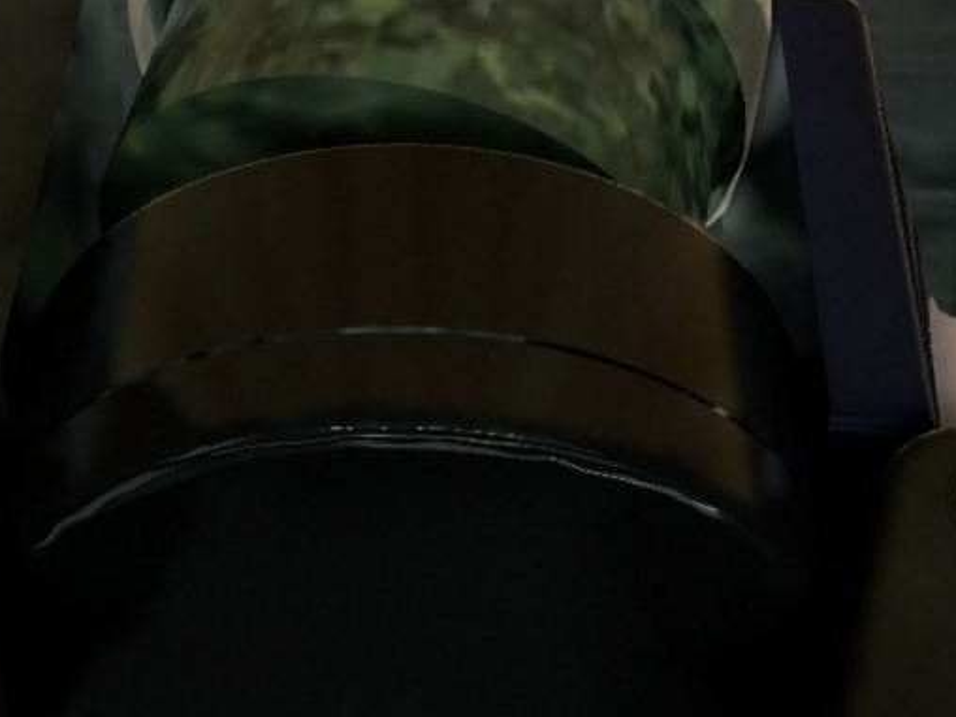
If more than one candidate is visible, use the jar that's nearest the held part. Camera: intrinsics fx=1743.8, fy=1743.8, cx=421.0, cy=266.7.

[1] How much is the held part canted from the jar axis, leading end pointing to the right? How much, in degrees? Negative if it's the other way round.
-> -10
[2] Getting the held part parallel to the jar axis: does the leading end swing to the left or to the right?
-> Right
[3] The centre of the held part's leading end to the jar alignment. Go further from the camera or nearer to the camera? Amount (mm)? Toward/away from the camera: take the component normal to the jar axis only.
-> 0.0 mm
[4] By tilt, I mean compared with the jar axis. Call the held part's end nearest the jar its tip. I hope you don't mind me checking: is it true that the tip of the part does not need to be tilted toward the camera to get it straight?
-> No
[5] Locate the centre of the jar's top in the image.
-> (389, 284)
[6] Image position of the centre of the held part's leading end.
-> (411, 418)
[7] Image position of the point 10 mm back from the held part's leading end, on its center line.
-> (408, 547)
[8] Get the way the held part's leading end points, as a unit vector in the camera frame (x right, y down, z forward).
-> [0.02, -0.74, 0.68]
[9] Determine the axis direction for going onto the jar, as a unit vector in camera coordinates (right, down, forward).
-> [0.20, -0.79, 0.58]
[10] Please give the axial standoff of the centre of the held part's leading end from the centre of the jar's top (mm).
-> 9.8
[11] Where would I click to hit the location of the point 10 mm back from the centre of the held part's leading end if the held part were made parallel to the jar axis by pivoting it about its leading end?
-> (378, 553)
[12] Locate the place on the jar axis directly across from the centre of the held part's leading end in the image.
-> (357, 404)
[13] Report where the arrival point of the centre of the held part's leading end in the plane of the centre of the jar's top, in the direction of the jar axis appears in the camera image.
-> (441, 298)
